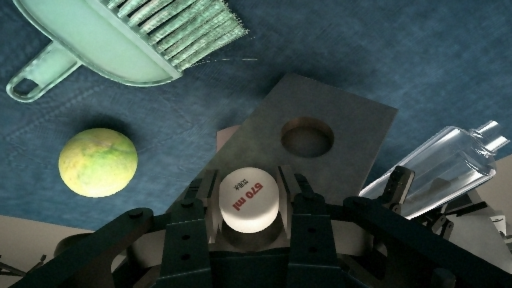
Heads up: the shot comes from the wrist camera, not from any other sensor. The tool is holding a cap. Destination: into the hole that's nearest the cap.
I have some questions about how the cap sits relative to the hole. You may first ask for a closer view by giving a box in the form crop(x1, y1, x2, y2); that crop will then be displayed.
crop(210, 150, 340, 280)
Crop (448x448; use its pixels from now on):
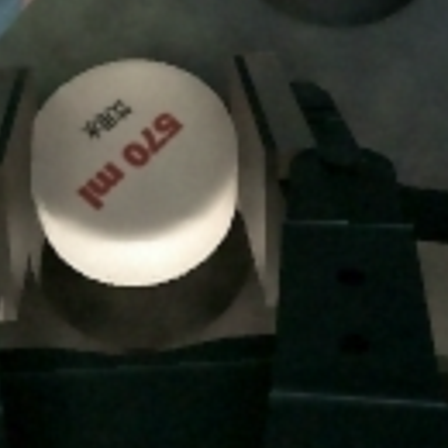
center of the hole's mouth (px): (142, 235)
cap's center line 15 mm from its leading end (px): (130, 151)
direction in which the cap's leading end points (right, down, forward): [0.05, 0.61, 0.79]
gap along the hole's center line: 3 mm
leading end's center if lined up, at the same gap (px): (141, 228)
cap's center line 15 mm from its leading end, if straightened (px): (130, 150)
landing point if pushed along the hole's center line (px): (138, 201)
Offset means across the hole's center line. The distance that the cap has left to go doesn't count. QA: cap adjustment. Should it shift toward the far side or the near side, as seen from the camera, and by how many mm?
Near side, 6 mm
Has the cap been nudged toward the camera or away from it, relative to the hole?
Away from it
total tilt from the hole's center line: 0°
